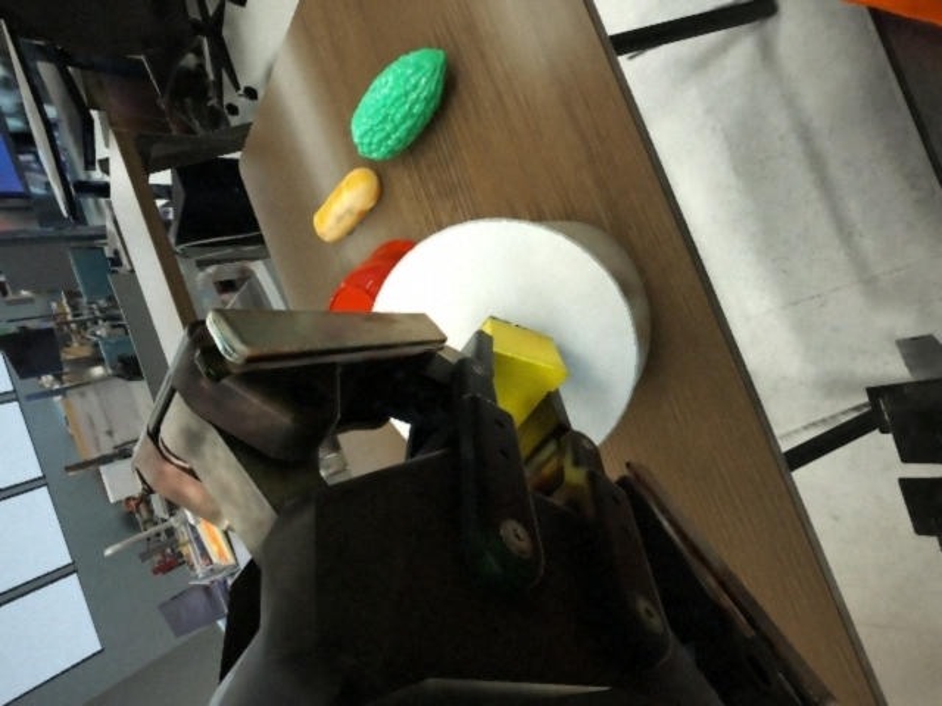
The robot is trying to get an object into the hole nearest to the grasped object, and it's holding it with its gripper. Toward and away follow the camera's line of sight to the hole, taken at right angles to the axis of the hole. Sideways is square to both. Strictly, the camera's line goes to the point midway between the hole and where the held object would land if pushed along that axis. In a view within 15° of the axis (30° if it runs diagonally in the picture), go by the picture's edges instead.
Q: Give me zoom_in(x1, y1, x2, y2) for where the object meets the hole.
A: zoom_in(410, 250, 600, 440)
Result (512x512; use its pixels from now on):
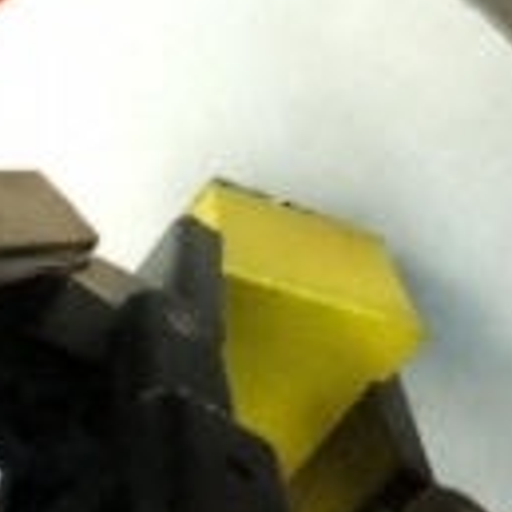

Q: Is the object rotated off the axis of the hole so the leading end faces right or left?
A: left

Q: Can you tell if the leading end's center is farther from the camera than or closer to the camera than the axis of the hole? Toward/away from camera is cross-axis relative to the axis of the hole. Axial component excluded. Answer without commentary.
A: closer

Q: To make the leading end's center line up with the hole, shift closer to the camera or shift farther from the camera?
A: farther

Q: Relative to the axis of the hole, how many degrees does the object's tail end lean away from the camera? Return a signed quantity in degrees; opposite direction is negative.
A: 2

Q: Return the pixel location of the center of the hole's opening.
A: (225, 299)

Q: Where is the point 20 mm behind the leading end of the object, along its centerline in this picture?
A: (223, 352)

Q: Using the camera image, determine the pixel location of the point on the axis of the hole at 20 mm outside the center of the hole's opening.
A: (207, 334)

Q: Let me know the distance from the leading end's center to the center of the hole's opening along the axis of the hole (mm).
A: 6.2 mm

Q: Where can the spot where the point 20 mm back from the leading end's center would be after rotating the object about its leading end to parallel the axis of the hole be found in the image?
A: (201, 335)

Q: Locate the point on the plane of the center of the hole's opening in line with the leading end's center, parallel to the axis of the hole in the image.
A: (225, 289)
